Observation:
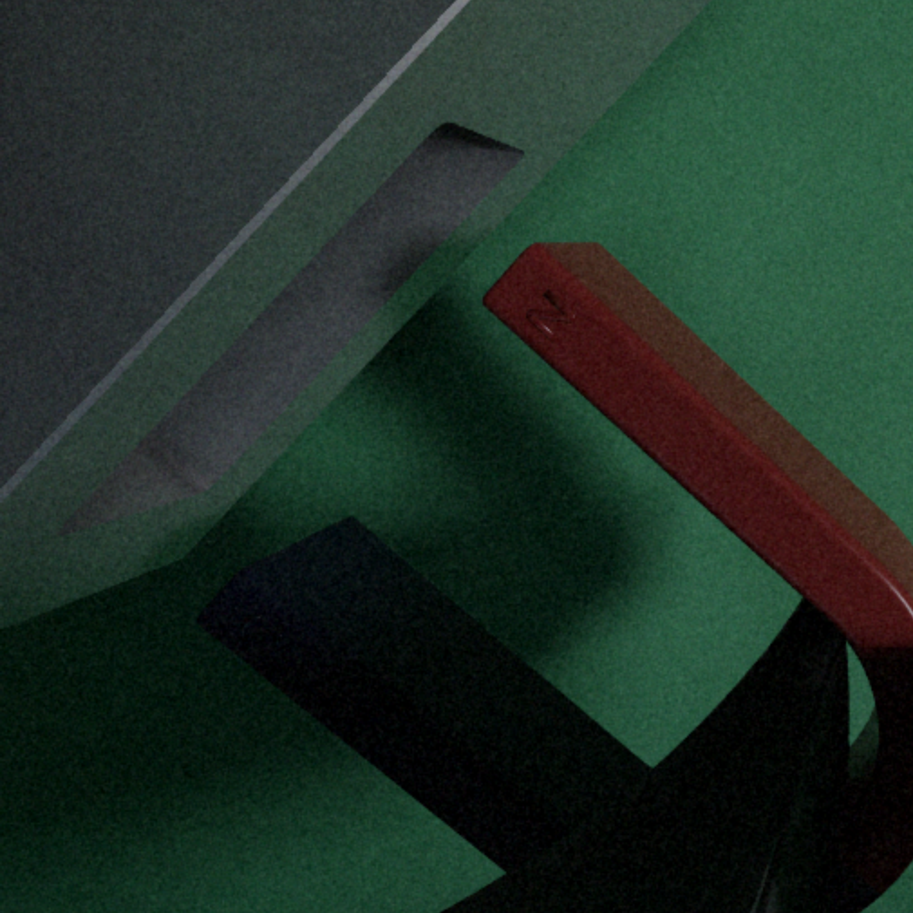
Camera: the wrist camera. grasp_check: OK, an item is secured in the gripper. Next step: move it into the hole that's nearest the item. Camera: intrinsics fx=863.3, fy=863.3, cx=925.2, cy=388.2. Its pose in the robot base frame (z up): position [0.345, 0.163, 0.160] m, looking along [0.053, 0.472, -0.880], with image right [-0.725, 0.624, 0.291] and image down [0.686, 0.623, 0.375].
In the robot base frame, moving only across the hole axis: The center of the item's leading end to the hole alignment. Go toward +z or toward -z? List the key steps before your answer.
Move toward the bottom of the picture ≈ -0.6 mm, along [0.90, -0.13, 0.42]
Move further from the camera ≈ -4.0 mm, along [0.44, 0.33, -0.83]
z: -0.6 × 0.42 + -4.0 × -0.83 = 3.1 mm
Answer: +z
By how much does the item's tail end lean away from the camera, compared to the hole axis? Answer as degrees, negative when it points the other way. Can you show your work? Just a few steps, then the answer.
If it were straight, the item would be seen about 76° from end-on
It's seen about 77° from end-on
Its tail end leans 77 - 76 = 1° further from the camera, so its leading end points nearer to the camera
Answer: 1
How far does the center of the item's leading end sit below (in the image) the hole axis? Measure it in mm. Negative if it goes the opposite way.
0.6
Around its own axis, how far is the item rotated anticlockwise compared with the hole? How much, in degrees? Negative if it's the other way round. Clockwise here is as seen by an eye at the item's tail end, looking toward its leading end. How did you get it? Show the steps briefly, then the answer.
Across its leading end, its midline runs from (251, 583) to (568, 240)
Matched to the hole, that would run from (239, 590) to (574, 240)
So it's rolled about 4° anticlockwise
Answer: 4
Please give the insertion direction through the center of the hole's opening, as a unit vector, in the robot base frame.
[0.03, -0.93, -0.35]
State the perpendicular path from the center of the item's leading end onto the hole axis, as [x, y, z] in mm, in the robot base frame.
[-2.3, -1.3, 3.1]
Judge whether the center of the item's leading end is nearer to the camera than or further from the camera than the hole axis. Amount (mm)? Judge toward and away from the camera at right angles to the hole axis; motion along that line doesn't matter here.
further, 4.0 mm
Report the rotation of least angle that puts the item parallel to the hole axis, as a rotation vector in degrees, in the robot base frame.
[0, 0, 0]
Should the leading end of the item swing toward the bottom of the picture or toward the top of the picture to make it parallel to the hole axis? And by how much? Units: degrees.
0°
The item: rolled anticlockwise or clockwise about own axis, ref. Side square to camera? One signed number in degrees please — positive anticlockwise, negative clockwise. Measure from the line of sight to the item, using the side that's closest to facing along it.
29
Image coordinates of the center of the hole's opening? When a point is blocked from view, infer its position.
(311, 327)
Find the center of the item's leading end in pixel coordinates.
(405, 417)
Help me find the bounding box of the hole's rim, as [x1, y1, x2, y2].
[47, 119, 527, 540]
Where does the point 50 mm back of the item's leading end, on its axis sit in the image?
(716, 690)
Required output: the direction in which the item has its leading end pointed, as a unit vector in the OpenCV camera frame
[-0.71, -0.69, -0.13]
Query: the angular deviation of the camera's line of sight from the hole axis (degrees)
70°
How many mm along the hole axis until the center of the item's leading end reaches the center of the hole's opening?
13.1 mm
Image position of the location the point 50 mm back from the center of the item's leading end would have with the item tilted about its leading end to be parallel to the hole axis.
(717, 689)
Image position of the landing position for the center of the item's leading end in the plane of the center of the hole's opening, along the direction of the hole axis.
(316, 339)
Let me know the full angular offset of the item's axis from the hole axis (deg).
0°
